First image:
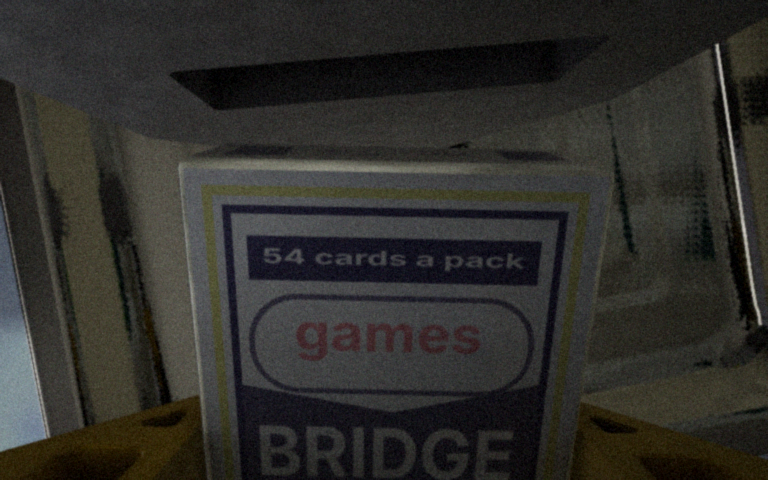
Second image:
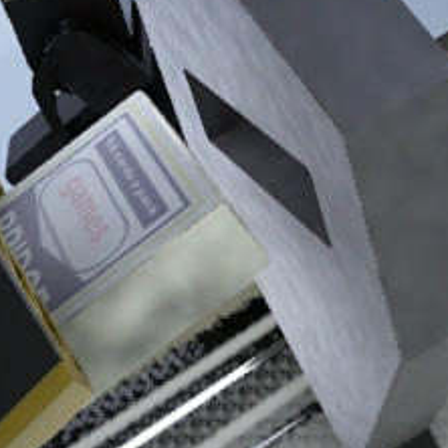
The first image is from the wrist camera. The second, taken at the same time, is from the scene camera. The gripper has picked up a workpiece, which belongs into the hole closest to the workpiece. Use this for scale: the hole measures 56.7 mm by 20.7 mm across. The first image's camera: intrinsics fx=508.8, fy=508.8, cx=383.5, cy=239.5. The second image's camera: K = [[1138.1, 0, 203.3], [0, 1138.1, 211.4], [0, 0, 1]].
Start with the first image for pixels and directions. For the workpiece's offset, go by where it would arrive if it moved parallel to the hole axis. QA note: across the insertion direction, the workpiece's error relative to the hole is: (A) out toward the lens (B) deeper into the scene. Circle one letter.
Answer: A

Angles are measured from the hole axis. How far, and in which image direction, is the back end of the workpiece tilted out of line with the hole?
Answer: 7° to the left

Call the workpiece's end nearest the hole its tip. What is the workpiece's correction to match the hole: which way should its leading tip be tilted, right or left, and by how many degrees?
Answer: Left, 7 degrees

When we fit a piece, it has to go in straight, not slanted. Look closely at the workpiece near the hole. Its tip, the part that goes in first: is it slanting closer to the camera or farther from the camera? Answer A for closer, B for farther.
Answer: A
